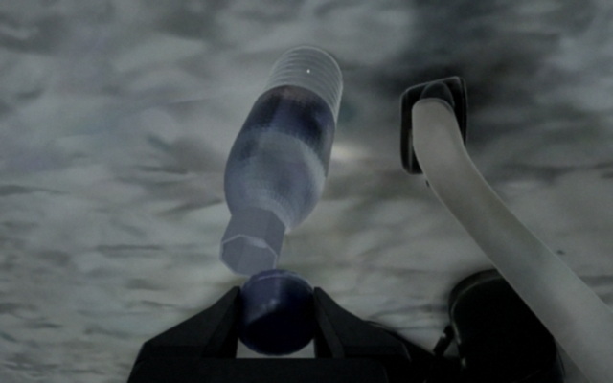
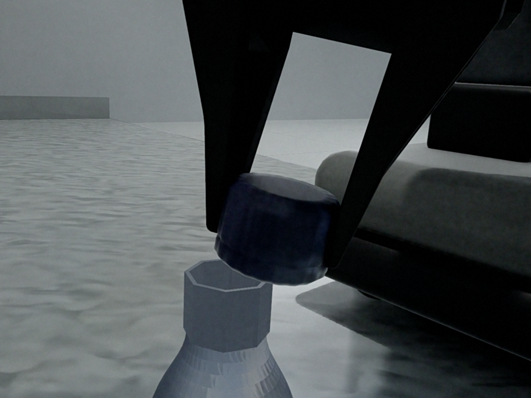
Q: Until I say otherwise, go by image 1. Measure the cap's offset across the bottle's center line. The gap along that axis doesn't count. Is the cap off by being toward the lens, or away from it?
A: Away from the lens, 6.8 mm.

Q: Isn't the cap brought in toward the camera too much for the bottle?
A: No

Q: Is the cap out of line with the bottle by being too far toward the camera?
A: No

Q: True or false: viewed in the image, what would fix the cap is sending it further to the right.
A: False

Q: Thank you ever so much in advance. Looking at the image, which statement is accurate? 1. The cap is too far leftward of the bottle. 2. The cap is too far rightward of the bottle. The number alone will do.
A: 2

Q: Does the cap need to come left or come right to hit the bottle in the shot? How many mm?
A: Left, 17.6 mm

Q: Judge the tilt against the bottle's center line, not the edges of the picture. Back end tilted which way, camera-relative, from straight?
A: Toward the camera.

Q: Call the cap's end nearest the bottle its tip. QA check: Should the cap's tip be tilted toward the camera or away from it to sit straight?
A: The tip should be tilted 3.1° toward the camera.

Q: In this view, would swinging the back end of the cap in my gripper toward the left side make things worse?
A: No
